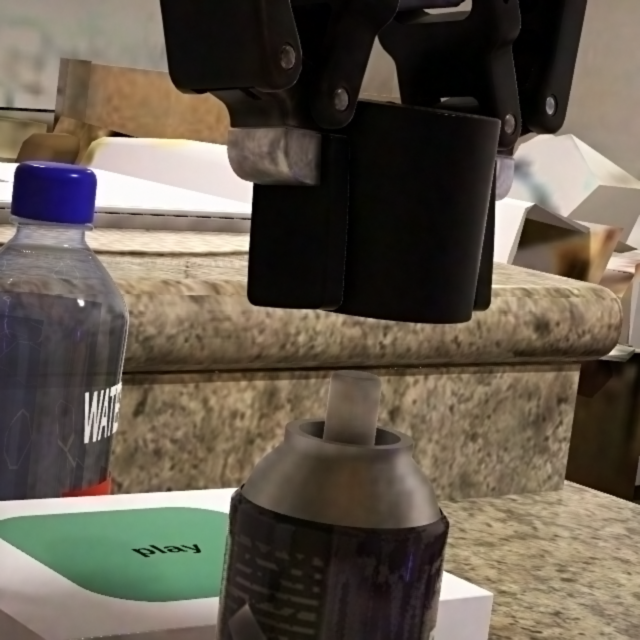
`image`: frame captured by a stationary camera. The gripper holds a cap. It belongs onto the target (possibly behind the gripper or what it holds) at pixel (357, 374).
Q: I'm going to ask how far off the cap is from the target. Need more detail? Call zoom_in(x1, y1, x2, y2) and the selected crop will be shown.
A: zoom_in(140, 130, 510, 500)
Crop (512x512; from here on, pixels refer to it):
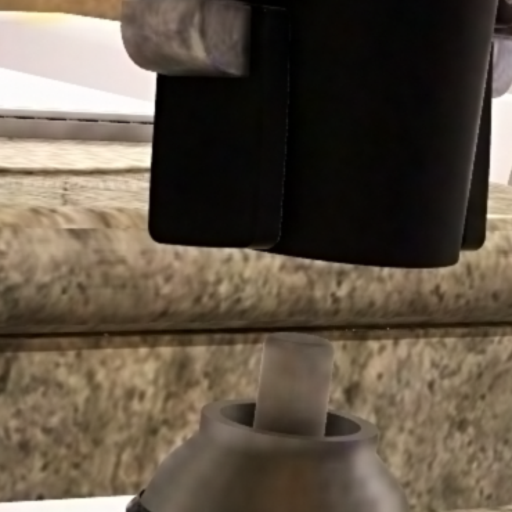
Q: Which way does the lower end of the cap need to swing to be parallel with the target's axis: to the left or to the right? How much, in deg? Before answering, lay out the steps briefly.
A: Lower end at (306, 239)
30 mm back along its center line: (331, 61)
If it were straight, that would be at (328, 61)
The difference has a component of 3.1 px to the right
At about 6.04 px/mm, that's 3.1 / 6.04 = 0.5 mm
Its top leans asin(0.5 / 30) = 1° that way, so its lower end points to the left
=> right, 1°
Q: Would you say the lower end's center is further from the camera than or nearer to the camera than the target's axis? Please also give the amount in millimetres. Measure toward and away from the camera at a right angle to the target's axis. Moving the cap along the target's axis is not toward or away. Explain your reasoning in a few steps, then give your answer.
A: Lower end at (306, 239), target at (300, 337)
Gap along the axis ≈ 16.2 mm
Pushed straight on, it lands at (294, 334)
Its miss has a component of 2.9 px further from the camera
Scale that way ≈ 1.01 px/mm
Offset = 2.9 / 1.01 = 2.9 mm
=> further, 2.9 mm
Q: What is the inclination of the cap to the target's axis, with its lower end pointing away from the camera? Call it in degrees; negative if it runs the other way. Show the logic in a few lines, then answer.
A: If it were straight, the cap would be seen about 82° from end-on
It's seen about 83° from end-on
Its top leans 83 - 82 = 1° further from the camera, so its lower end points nearer to the camera
=> -1
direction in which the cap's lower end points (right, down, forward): [-0.14, 0.98, 0.13]
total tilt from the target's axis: 1°
